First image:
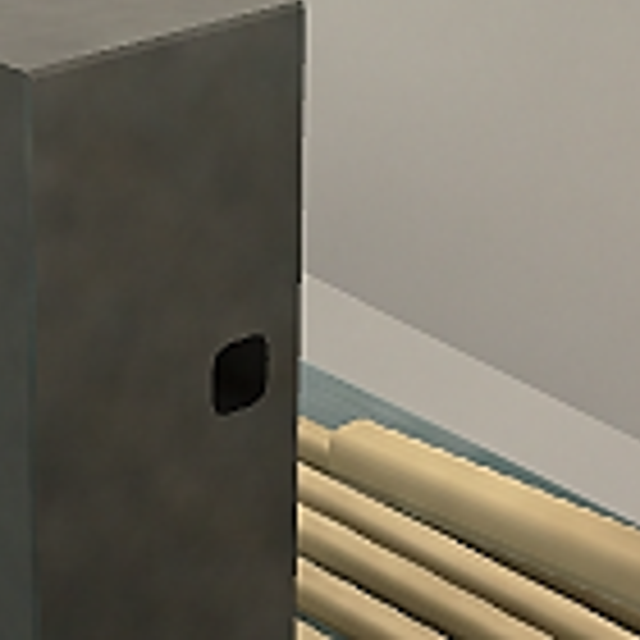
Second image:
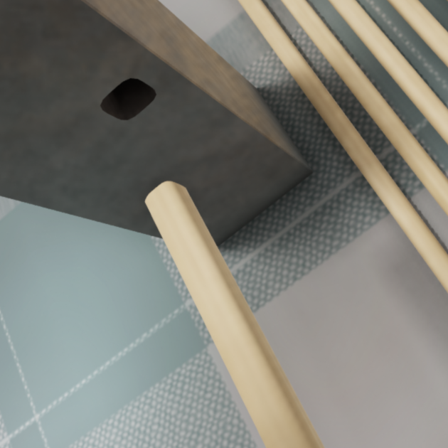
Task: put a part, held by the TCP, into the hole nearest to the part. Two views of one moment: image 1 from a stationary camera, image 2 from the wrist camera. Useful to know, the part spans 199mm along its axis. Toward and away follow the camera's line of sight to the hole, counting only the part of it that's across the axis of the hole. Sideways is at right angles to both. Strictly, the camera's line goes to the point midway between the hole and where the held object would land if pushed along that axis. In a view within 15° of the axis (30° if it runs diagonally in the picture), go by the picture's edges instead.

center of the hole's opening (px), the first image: (240, 374)
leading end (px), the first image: (346, 448)
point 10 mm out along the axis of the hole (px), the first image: (309, 407)
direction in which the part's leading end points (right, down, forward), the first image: [-0.63, -0.13, 0.77]
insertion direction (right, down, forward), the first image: [-0.62, -0.18, 0.76]
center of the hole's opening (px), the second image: (128, 99)
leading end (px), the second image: (164, 193)
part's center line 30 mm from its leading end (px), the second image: (254, 366)
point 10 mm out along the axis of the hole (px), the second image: (153, 144)
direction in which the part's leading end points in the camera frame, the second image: [-0.48, -0.76, 0.44]
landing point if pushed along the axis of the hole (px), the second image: (120, 111)
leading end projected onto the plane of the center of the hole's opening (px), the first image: (222, 388)
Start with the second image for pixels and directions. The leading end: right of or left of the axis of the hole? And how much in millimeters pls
left, 2 mm
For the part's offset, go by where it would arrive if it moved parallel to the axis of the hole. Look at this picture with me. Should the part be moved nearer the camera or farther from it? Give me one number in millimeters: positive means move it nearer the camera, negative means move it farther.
+2 mm
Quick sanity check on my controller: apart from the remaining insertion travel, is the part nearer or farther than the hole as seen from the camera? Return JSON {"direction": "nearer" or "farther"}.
{"direction": "farther"}
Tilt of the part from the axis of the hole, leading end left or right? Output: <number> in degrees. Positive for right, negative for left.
1
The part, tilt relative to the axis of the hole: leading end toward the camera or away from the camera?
away
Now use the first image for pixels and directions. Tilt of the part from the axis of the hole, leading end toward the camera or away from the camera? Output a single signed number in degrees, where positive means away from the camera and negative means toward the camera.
1
